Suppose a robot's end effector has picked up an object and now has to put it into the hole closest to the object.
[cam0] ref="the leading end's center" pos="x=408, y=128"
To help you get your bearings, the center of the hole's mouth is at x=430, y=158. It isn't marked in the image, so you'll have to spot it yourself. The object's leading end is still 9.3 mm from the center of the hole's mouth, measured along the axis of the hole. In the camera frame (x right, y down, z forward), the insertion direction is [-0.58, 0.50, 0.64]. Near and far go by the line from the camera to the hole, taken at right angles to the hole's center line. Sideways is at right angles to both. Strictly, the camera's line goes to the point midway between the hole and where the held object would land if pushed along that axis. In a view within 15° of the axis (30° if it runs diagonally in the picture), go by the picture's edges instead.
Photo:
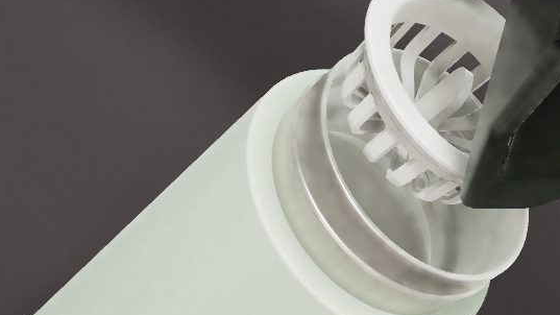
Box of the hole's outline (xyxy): [327, 51, 524, 273]
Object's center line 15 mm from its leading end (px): x=462, y=84
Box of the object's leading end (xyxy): [337, 55, 474, 206]
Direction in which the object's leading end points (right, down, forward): [-0.58, 0.50, 0.64]
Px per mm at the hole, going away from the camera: 3.2
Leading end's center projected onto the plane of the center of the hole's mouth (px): x=376, y=154
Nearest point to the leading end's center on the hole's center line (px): x=462, y=133
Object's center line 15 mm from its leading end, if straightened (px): x=463, y=84

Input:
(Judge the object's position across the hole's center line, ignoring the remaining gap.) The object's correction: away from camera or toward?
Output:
Away from the camera.

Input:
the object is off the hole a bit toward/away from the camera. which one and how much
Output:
toward, 11.8 mm

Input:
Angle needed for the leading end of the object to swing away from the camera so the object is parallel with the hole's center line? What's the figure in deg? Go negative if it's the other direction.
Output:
0

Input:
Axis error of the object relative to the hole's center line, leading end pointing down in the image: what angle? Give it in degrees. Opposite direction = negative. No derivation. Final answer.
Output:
0
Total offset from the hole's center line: 13.6 mm
